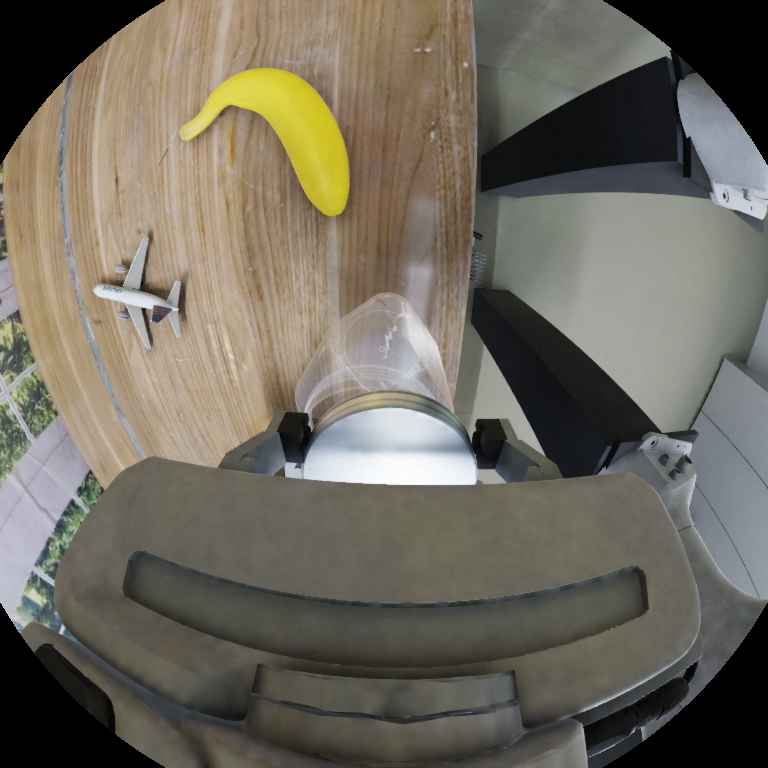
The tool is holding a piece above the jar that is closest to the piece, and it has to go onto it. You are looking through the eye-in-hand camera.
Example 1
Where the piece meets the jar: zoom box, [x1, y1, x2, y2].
[250, 230, 560, 540]
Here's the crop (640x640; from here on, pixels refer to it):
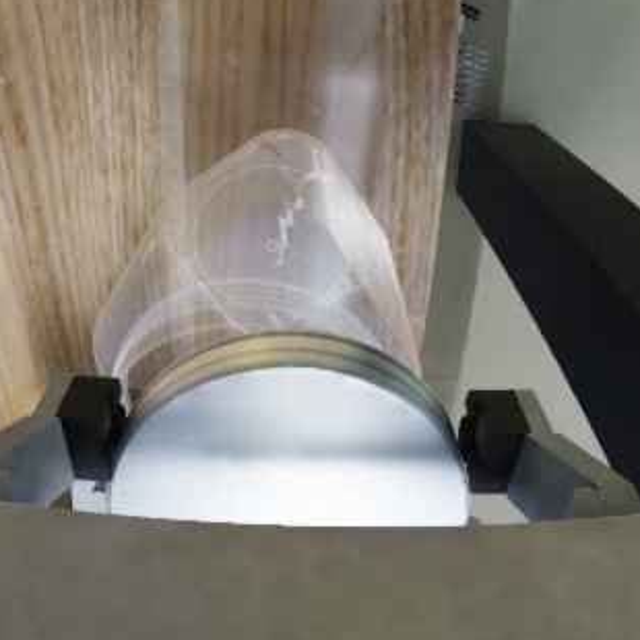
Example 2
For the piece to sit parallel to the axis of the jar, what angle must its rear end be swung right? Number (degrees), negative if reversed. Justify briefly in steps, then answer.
Leading end at [287, 488]
10 mm back along its center line: [287, 514]
If it were straight, that would be at [286, 519]
The difference has a component of 0.6 px right
At about 4.38 px/mm, that's 0.6 / 4.38 = 0.1 mm
Its rear end leans asin(0.1 / 10) = 1° that way, so its leading end points left
So: -1
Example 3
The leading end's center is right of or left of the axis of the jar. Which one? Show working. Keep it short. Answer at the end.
Leading end at [287, 488], jar at [246, 448]
Gap along the axis ≈ 13.2 mm
Pushed straight on, it lands at [289, 451]
Its miss has a component of 43.3 px right
Scale that way ≈ 3.9 px/mm
Offset = 43.3 / 3.9 = 11.1 mm
So: Right
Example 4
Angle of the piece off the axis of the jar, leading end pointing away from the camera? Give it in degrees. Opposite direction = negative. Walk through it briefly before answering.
If it were straight, the piece would be seen about 46° from end-on
It's seen about 37° from end-on
Its rear end leans 46 - 37 = 9° closer to the camera, so its leading end points farther from the camera
So: 9
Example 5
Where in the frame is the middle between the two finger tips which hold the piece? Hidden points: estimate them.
[293, 404]
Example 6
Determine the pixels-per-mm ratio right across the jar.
3.9
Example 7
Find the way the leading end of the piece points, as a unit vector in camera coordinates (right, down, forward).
[0.02, -0.36, 0.93]
